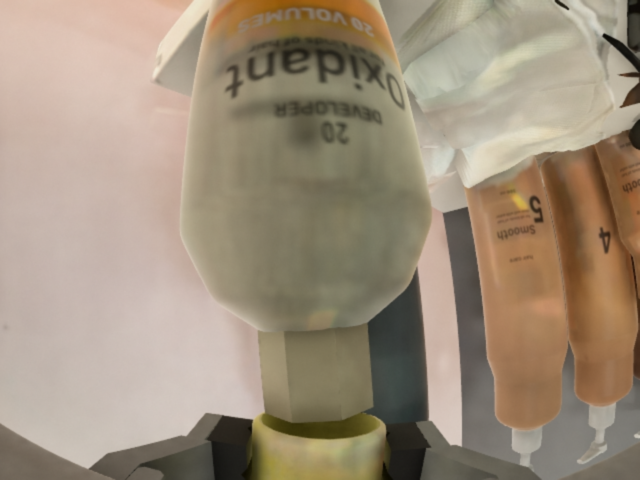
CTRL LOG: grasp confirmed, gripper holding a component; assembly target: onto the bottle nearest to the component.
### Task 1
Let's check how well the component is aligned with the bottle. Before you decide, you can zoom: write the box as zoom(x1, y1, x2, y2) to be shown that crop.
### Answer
zoom(210, 300, 390, 480)
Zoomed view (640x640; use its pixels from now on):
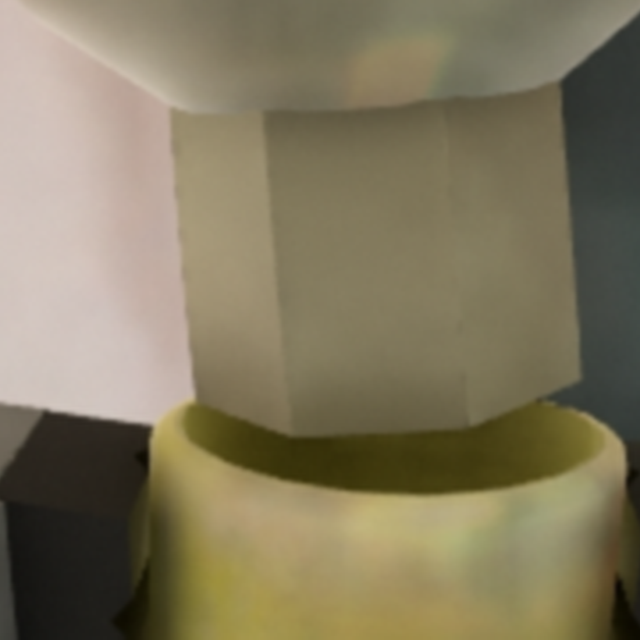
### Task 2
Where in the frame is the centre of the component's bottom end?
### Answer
(389, 428)
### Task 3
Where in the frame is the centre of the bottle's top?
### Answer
(391, 374)
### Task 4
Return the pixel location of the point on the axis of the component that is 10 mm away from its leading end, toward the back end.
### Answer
(383, 552)
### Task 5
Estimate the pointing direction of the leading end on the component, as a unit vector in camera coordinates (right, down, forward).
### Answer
[0.05, -0.96, 0.28]
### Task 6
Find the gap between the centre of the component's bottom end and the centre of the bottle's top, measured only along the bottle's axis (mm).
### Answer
3.8 mm
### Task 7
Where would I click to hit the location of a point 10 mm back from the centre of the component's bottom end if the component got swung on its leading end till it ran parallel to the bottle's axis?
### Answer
(400, 548)
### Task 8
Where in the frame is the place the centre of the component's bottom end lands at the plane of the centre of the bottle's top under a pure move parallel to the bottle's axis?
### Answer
(385, 380)
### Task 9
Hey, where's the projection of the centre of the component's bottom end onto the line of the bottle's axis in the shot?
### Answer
(395, 421)
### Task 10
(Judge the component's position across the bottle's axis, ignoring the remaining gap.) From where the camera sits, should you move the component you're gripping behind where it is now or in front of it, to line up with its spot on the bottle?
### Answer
Behind
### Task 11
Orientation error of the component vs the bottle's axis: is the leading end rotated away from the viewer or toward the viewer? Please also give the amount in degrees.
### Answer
away, 4 degrees
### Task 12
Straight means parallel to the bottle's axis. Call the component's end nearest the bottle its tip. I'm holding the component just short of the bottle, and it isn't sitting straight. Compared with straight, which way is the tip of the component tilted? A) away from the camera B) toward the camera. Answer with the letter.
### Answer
A
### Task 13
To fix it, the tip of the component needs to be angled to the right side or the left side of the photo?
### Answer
It needs to be angled to the left side.
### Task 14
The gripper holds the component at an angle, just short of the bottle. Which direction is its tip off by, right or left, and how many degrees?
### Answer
Right, 7 degrees
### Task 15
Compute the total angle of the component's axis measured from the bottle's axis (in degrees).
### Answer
8 degrees
